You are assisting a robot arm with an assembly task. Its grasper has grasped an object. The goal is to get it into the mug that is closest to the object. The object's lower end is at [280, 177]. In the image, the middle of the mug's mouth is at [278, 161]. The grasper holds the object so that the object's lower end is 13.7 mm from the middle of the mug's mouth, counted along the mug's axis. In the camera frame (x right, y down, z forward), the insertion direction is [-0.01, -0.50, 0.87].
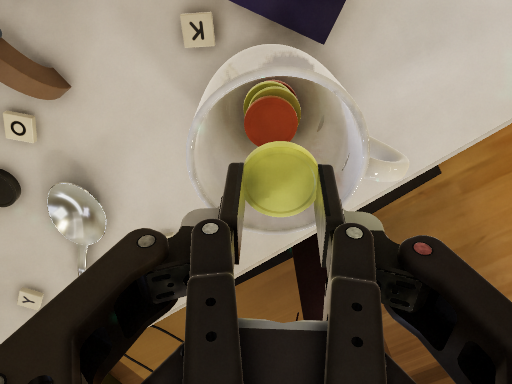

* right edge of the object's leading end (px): [319, 172]
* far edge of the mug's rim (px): [288, 230]
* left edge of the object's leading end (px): [241, 181]
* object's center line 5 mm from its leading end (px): [280, 183]
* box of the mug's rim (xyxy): [193, 76, 363, 230]
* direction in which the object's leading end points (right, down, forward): [0.05, -0.50, 0.86]
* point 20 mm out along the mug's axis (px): [281, 183]
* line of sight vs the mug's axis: 25°
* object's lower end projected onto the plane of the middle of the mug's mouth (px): [278, 163]
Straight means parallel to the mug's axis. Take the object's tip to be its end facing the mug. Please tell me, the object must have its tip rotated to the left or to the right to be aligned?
To the left.
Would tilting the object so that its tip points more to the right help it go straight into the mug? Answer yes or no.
no
